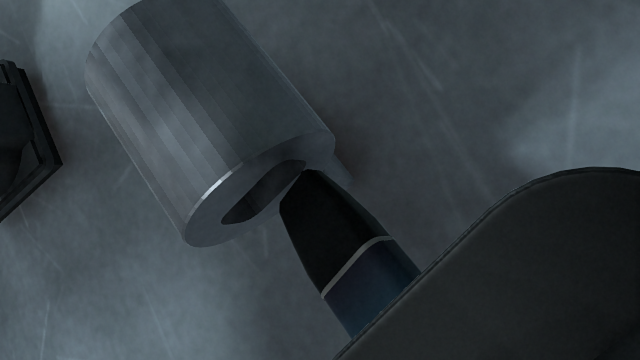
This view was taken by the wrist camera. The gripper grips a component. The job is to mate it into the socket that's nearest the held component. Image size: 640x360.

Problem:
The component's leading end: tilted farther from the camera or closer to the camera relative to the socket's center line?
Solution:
farther
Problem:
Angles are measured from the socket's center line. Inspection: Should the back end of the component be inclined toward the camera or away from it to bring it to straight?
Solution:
The back end should be inclined 12.9° away from the camera.
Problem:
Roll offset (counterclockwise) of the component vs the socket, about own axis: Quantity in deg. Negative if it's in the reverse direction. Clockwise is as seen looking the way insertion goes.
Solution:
7.3
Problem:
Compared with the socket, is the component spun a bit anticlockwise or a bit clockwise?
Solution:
anticlockwise
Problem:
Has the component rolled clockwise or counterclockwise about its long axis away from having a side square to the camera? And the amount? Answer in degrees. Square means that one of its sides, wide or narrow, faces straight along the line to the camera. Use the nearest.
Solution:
counterclockwise, 29.7°
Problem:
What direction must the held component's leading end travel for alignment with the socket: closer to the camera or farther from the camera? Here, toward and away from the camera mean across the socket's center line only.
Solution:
closer
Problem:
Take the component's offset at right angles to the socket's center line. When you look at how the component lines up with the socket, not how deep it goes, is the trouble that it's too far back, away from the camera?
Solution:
Yes
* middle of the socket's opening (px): (264, 192)
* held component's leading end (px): (296, 187)
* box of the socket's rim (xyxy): [221, 159, 306, 224]
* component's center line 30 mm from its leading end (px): (364, 277)
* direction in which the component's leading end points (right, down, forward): [-0.55, -0.68, 0.49]
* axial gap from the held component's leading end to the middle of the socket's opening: 2.7 mm
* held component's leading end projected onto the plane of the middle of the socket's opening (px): (290, 179)
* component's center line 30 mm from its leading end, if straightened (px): (367, 282)
